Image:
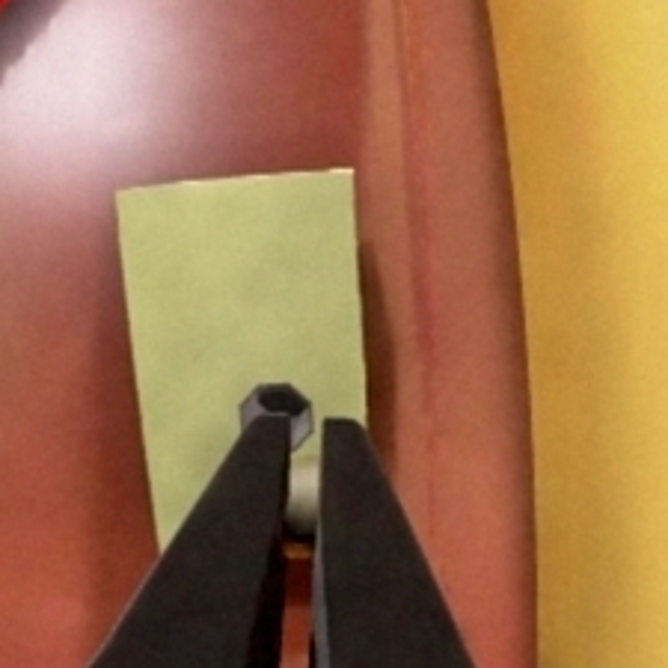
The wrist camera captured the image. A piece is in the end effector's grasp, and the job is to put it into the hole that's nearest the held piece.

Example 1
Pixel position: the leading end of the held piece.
[307, 485]

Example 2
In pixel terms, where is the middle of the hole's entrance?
[276, 418]

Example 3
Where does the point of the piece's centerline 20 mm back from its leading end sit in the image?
[304, 502]

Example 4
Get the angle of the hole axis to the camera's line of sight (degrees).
18

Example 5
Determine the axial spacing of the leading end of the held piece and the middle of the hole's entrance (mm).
19

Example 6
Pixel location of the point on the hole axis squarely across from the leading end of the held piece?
[262, 465]

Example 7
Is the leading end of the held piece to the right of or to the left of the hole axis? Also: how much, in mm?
6 mm right

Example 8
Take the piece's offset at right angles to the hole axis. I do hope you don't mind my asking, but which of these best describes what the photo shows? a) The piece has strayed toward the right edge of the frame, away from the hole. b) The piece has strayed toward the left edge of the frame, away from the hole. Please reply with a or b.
a

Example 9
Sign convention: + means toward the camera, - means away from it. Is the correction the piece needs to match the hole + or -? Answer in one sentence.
The correction is +.

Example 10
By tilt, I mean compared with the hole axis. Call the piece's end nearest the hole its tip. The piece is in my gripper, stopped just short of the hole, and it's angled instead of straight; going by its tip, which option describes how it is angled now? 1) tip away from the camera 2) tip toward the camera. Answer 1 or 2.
1

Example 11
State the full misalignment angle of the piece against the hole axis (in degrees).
17
